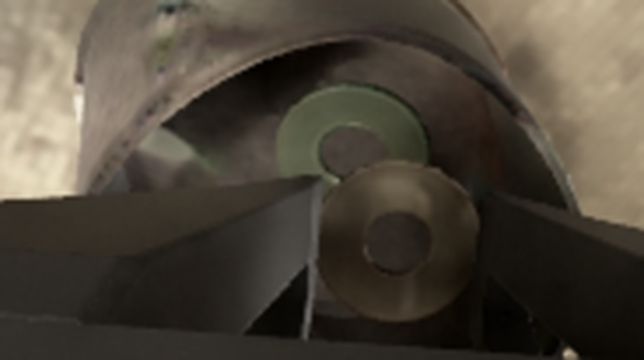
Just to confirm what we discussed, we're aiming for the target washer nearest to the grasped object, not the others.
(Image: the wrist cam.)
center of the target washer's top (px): x=354, y=155
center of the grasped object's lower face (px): x=397, y=239
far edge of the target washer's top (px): x=353, y=218
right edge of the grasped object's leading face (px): x=480, y=241
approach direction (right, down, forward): [-0.06, -0.55, 0.83]
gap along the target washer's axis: 27 mm
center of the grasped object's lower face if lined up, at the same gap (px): x=347, y=252
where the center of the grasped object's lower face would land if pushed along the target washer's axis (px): x=396, y=144
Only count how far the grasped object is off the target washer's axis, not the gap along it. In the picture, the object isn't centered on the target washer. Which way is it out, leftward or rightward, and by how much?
Rightward, 7 mm
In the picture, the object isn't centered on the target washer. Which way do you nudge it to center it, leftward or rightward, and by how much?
Leftward, 7 mm
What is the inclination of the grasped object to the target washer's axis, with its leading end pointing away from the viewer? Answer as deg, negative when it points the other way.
20
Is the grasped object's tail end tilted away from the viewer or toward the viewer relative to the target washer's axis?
toward
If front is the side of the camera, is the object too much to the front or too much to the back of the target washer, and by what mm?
Too much to the front, 3 mm.
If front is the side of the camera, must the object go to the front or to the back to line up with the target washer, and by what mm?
To the back, 3 mm.
